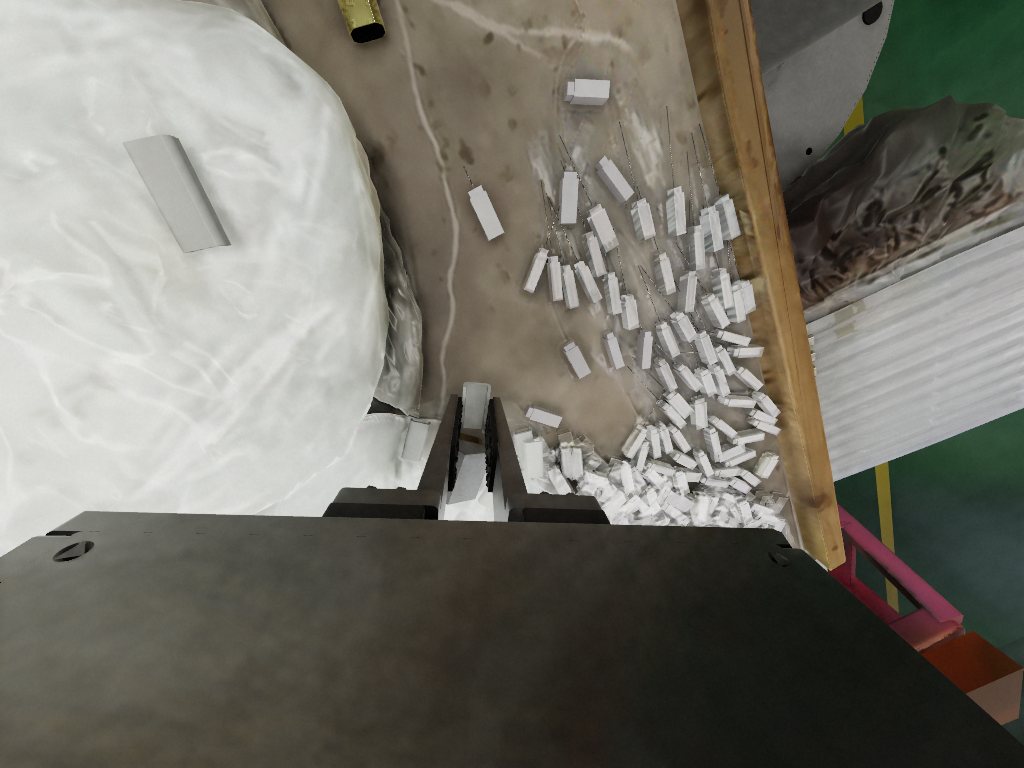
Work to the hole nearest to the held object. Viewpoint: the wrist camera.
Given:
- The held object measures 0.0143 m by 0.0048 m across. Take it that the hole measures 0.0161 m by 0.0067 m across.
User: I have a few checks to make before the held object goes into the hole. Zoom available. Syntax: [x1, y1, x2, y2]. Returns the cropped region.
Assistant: [420, 370, 520, 470]
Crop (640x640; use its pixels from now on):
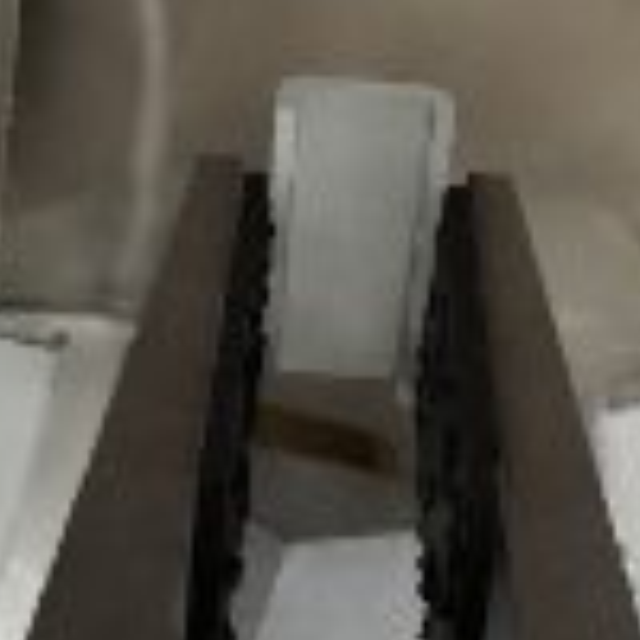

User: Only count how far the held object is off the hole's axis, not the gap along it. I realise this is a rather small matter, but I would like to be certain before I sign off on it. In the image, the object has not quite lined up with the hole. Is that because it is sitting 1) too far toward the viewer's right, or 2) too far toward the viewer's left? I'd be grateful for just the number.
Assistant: 1

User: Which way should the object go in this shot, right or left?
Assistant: It should go left.
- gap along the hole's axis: 4.7 mm

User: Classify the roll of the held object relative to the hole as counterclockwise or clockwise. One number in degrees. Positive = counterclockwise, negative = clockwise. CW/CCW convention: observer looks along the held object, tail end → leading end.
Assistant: 0.4

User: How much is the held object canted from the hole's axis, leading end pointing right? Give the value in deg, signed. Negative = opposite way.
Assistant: 9.5

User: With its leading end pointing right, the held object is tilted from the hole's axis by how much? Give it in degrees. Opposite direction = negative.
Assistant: 9.5
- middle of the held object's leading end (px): (336, 381)

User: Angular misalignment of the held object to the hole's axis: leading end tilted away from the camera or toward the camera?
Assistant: away

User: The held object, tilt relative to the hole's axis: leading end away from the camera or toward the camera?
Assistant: away
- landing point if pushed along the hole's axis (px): (321, 425)
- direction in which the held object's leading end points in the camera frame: [-0.15, 0.81, 0.57]
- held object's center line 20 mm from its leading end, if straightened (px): (403, 185)
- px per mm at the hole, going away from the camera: 5.5
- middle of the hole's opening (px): (291, 432)

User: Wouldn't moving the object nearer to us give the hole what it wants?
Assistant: Yes

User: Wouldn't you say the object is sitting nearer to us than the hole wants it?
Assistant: No
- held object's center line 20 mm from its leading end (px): (354, 208)
